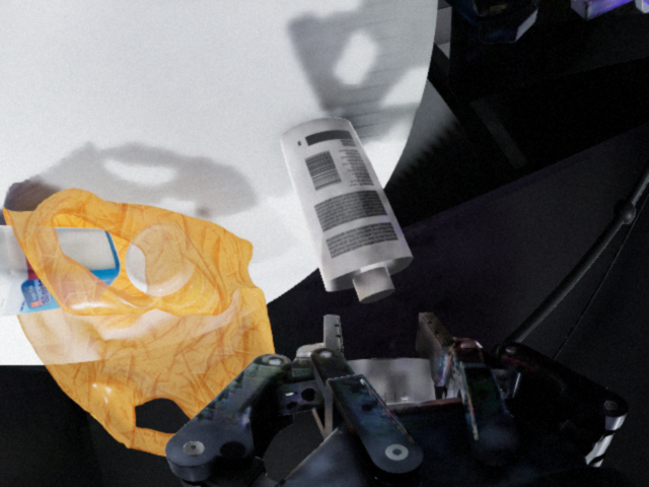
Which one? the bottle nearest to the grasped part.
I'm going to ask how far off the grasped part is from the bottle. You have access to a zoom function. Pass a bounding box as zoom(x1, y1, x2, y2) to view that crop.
zoom(270, 240, 460, 430)
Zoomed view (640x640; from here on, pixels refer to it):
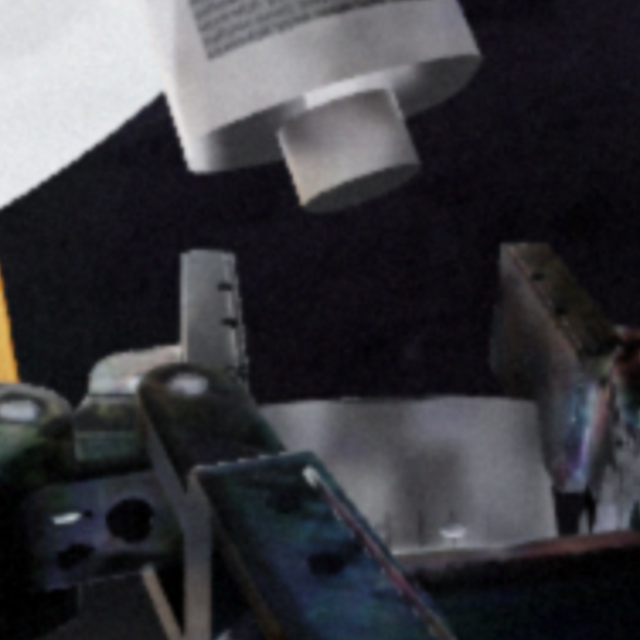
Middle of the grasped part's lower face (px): (379, 425)
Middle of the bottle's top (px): (363, 189)
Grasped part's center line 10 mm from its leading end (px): (382, 493)
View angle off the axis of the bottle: 78.1°
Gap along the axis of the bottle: 32.6 mm
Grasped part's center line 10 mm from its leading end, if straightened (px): (401, 491)
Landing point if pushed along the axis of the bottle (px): (307, 214)

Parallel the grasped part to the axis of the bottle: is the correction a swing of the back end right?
Yes

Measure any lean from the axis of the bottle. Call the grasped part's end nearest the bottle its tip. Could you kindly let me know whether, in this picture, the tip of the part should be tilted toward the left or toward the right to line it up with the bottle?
The tip should be tilted toward the left.

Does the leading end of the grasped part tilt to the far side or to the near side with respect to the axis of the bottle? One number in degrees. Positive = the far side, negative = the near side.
15.6

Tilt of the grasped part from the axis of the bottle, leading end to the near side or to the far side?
Far side

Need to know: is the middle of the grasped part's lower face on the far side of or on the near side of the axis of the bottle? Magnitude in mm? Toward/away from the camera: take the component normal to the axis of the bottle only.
Can't tell exactly from this view: somewhere between 4.0 mm to the near side and 6.0 mm to the far side. I'd look again from closer, or from another side.

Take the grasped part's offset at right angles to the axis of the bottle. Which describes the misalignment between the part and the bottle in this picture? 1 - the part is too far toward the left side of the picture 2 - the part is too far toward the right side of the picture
1

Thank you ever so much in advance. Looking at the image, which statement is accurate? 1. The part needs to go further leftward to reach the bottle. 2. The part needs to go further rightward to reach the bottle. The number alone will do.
2
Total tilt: 21.1°
